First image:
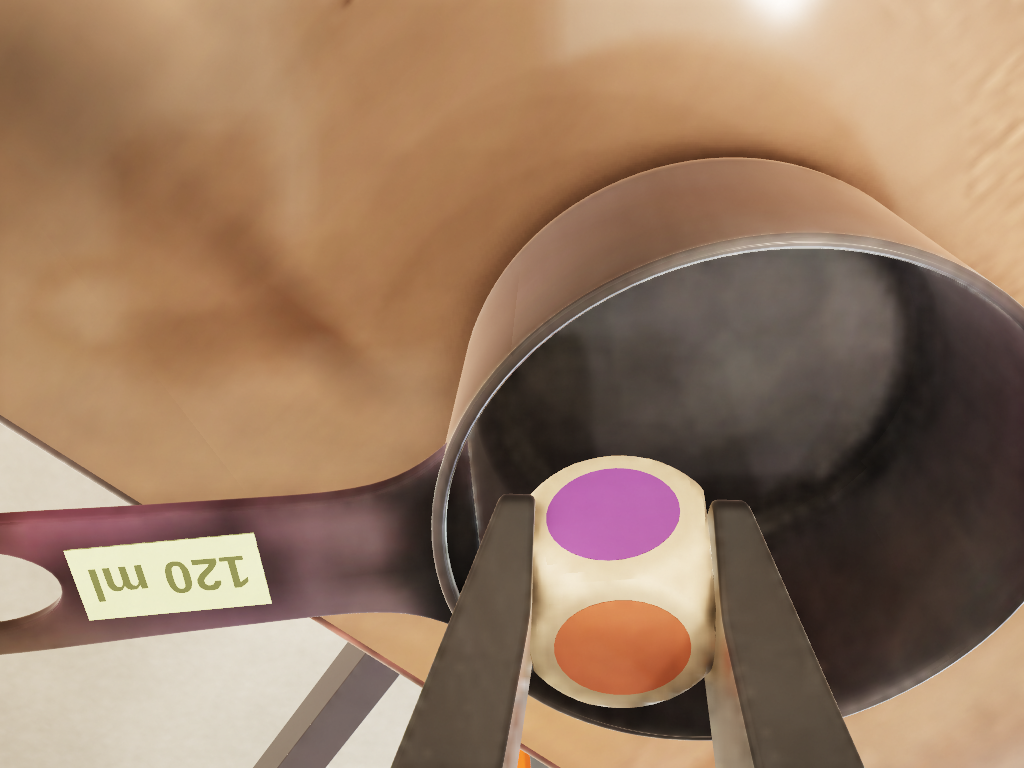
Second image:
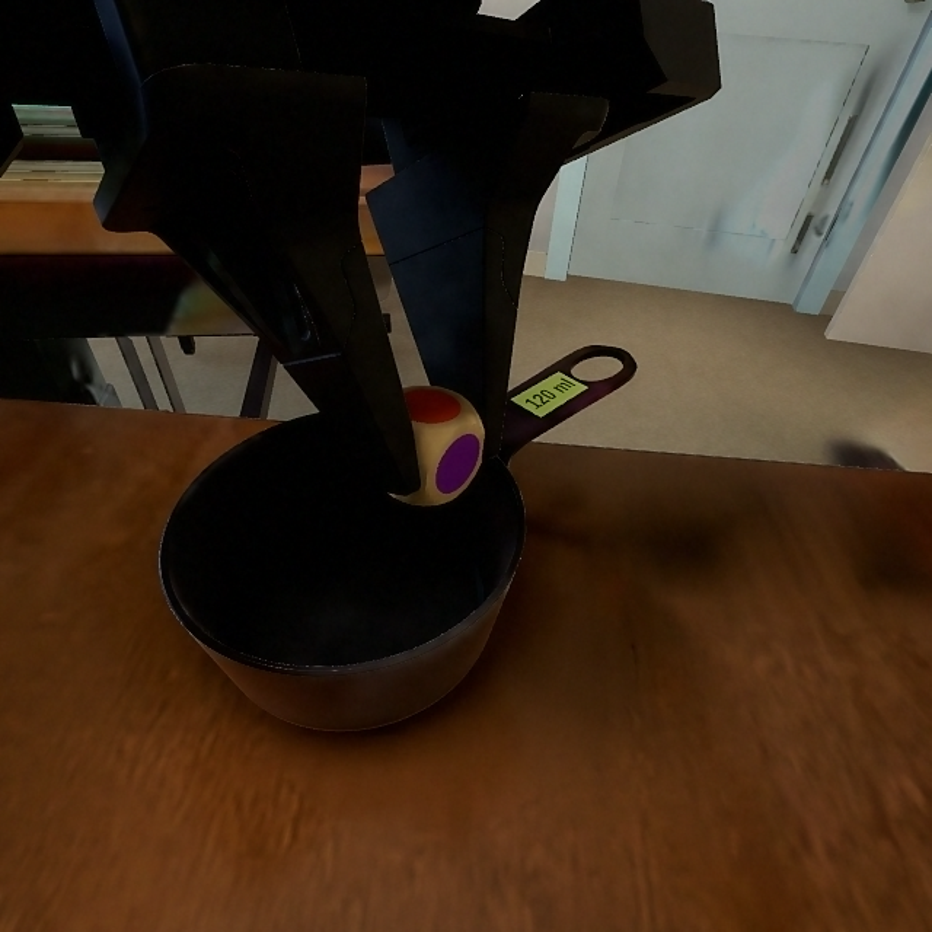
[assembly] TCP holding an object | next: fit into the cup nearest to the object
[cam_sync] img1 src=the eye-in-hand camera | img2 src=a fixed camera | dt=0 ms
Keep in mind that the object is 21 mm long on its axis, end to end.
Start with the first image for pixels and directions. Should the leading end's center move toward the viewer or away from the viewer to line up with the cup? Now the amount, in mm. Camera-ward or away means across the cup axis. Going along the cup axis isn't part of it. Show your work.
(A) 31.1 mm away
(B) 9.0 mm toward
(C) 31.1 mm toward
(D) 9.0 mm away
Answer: The first image: leading end at [617, 518], cup at [759, 526]
The second image: leading end at [422, 480], cup at [351, 510]
Let g be the gap along the axis, d the offset away from the first image's camera, and s the offset to the right in the first image
s ≈ -16.8 mm
In the first image it looks -6.5 mm out along the axis: 0.67 g + 0.74 d + 0.06 s = -6.5
In the second image it looks 18.2 mm across the axis (right is positive): -0.7 d - 0.71 s = 18.2
Solving: g = 1.7 mm, d = -9.0 mm
Answer: D
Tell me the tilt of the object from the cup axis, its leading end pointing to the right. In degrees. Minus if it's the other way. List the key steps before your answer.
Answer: Leading end at [617, 518]
20 mm back along its center line: [622, 640]
If it were straight, that would be at [641, 633]
The difference has a component of 20.4 px to the left
At about 9.07 px/mm, that's 20.4 / 9.07 = 2.2 mm
Its back end leans asin(2.2 / 20) = 6° that way, so its leading end points to the right
Answer: 6
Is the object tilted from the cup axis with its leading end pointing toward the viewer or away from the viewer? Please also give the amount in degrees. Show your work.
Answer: Leading end at [617, 518]
20 mm back along its center line: [622, 640]
If it were straight, that would be at [641, 633]
The difference has a component of 2.6 px away from the viewer
At about 6.58 px/mm, that's 2.6 / 6.58 = 0.4 mm
Its back end leans asin(0.4 / 20) = 1° that way, so its leading end points toward the viewer
Answer: toward, 1 degree
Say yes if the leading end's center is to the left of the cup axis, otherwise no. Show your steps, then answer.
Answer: Leading end at [617, 518], cup at [759, 526]
Gap along the axis ≈ 1.7 mm
Pushed straight in, it lands at [615, 509]
Its miss has a component of 133.0 px to the left
Scale that way ≈ 7.93 px/mm
Offset = 133.0 / 7.93 = 16.8 mm
Answer: yes
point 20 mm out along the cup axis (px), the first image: [800, 639]
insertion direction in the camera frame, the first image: [-0.05, -0.53, 0.84]
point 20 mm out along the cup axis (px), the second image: [343, 445]
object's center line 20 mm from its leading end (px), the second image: [427, 410]
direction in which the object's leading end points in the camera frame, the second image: [-0.09, 0.81, 0.58]
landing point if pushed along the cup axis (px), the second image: [422, 485]
